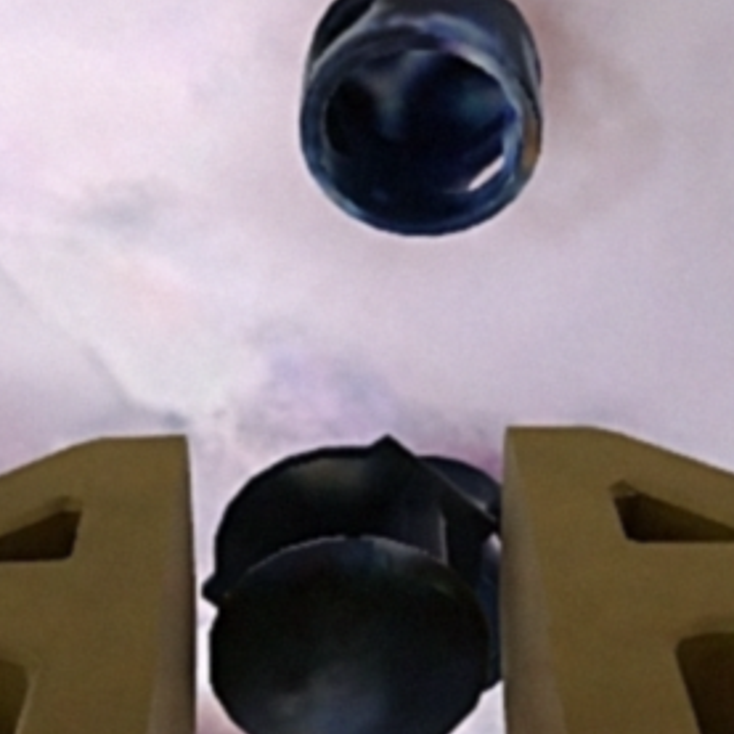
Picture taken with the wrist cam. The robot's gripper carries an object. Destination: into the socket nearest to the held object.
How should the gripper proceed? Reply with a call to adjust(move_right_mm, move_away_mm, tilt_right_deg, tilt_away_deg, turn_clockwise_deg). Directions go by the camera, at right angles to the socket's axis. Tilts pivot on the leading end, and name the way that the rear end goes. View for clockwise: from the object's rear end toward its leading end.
adjust(2.6, -0.2, -4, 1, 0)
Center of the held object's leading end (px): (347, 548)
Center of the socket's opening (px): (419, 139)
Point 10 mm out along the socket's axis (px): (415, 228)
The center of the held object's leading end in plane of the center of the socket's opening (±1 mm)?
No
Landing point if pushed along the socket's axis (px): (380, 139)
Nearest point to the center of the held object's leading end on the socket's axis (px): (400, 550)
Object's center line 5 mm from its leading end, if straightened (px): (341, 627)
